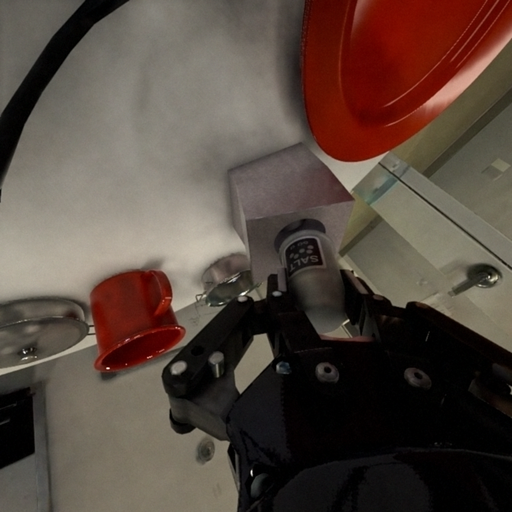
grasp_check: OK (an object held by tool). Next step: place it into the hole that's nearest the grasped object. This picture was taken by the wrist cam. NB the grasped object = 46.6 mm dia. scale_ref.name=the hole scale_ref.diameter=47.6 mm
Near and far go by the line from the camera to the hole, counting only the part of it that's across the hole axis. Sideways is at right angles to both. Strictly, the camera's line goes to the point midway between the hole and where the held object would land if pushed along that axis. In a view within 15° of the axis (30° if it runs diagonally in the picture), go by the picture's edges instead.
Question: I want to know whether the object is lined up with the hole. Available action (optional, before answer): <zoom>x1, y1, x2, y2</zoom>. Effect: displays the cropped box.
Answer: <zoom>210, 180, 410, 380</zoom>
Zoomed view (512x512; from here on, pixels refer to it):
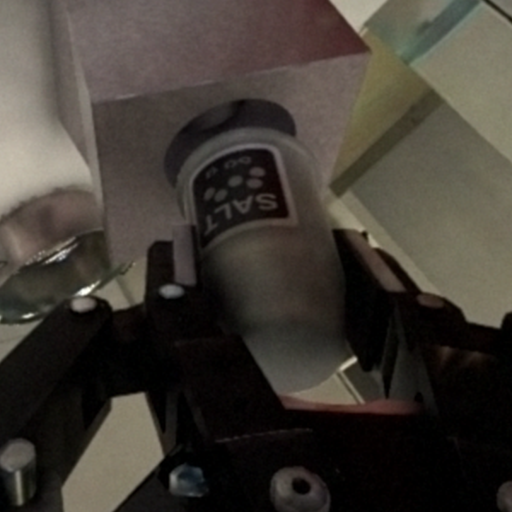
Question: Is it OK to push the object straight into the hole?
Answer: Not yet. Swing the object's tail end 7° right and 18° farther from the camera, pivoting on its leading end. Then push it straight in.
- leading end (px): (246, 187)
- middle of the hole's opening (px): (229, 152)
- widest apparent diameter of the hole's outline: 140 px
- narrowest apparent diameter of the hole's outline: 89 px
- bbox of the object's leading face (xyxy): [176, 125, 319, 241]
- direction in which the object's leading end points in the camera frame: [0.06, -0.58, 0.81]
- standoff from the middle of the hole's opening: 16.9 mm
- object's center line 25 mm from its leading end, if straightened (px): (275, 247)
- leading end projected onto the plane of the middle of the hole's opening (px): (230, 151)
